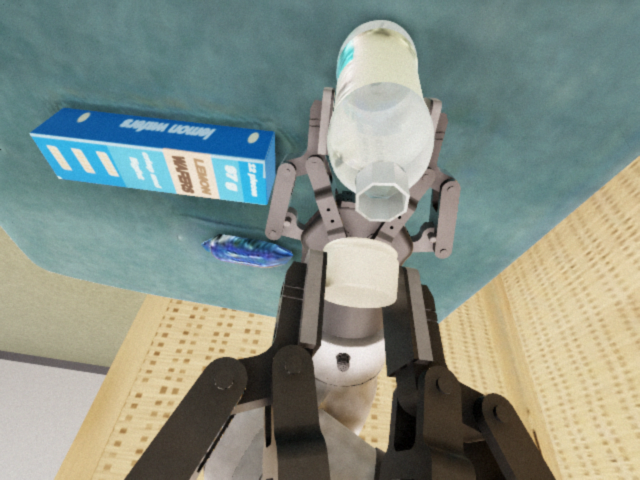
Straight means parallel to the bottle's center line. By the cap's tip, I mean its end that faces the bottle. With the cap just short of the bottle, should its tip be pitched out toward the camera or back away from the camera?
Back away from the camera
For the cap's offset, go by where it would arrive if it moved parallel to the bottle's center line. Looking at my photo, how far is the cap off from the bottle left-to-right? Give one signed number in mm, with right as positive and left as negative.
-9.6 mm
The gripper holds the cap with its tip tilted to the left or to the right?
The tip is tilted to the right.
